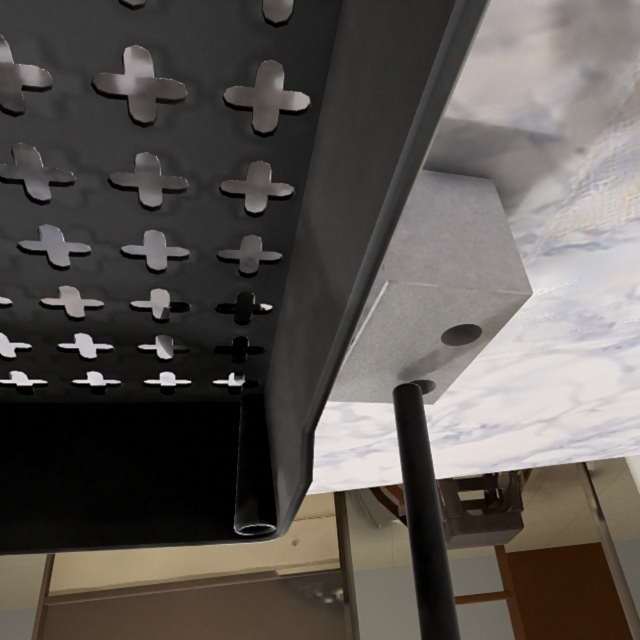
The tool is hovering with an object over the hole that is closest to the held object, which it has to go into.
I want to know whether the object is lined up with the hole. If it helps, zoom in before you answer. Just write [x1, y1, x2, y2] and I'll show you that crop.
[290, 330, 470, 510]
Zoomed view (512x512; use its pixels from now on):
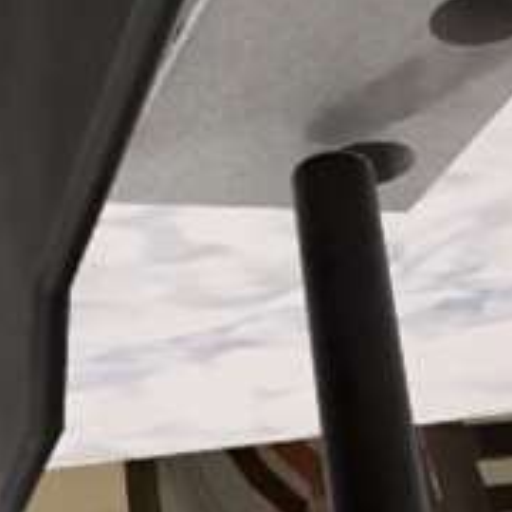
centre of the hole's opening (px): [365, 165]
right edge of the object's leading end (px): [373, 166]
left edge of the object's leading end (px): [289, 178]
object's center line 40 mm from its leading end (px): [367, 434]
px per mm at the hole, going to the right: 6.6
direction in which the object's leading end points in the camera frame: [-0.02, -0.76, 0.65]
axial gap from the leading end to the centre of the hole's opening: 6.5 mm
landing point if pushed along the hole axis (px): [324, 133]
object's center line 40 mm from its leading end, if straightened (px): [382, 447]
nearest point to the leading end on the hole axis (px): [372, 203]

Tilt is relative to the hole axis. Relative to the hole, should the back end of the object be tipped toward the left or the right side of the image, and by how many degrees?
Toward the right side, 2 degrees

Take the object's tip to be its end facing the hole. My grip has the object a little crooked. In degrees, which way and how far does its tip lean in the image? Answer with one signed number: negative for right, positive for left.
-2°

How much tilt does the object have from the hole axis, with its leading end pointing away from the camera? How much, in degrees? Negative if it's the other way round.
7

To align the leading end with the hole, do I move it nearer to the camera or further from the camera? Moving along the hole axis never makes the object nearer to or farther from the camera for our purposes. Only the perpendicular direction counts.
further

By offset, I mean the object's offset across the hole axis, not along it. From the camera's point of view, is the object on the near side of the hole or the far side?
The near side.
